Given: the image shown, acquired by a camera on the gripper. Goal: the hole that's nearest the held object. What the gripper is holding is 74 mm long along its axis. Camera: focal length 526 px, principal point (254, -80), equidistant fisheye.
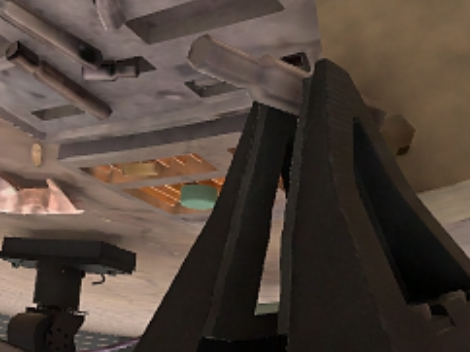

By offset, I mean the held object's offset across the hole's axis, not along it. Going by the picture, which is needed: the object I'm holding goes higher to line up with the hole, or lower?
lower
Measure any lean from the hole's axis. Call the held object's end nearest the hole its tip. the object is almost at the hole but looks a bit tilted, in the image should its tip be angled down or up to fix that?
its tip should be angled down.
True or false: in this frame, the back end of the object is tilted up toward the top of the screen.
False
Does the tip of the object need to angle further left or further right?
Further left
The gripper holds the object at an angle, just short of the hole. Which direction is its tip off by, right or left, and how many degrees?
Right, 13 degrees
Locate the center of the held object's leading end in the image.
(371, 119)
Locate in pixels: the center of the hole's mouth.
(391, 136)
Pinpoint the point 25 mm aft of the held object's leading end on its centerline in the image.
(328, 103)
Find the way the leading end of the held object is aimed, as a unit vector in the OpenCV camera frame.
[0.64, 0.46, 0.62]
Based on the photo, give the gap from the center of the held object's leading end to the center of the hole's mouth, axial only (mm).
3.5
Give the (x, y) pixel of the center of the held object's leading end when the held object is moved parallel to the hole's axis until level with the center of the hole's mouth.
(374, 123)
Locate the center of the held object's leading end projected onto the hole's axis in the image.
(388, 132)
